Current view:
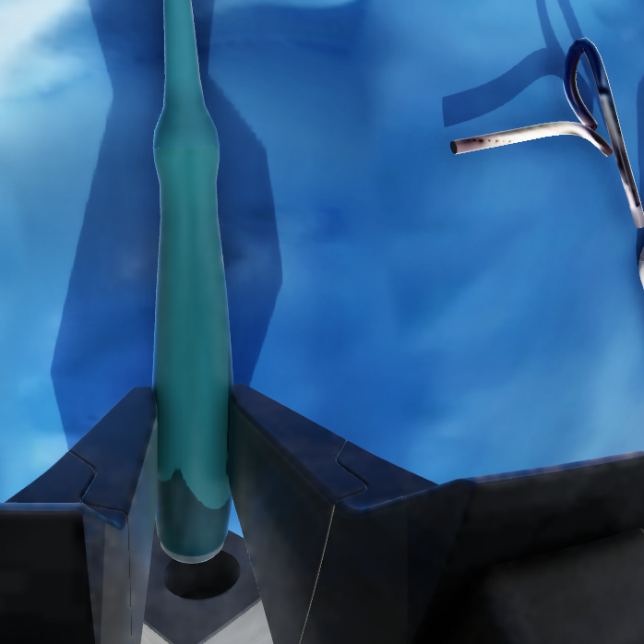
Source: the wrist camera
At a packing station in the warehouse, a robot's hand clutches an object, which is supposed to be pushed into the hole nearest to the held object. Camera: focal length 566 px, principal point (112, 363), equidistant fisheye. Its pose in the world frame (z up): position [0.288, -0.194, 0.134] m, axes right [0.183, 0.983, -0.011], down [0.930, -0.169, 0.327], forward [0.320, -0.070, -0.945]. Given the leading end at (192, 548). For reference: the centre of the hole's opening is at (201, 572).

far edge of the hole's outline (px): (198, 549)
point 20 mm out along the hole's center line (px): (191, 500)
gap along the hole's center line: 7 mm
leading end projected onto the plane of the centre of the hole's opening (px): (195, 573)
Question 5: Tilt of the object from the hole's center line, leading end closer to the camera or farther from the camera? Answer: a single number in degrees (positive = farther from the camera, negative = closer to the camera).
0.9
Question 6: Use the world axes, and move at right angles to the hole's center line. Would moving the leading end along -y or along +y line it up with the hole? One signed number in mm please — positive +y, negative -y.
1
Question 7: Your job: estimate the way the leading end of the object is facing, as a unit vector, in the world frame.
[0.99, -0.12, -0.02]
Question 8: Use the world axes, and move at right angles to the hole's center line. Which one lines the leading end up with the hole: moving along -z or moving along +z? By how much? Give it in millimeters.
0 mm
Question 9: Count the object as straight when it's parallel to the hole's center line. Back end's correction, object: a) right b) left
b
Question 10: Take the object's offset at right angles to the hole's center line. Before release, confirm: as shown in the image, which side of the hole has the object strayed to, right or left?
Left
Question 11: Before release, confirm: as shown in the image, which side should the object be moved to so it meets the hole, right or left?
Right
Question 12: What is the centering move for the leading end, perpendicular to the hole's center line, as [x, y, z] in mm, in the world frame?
[0.0, 1.3, 0.0]
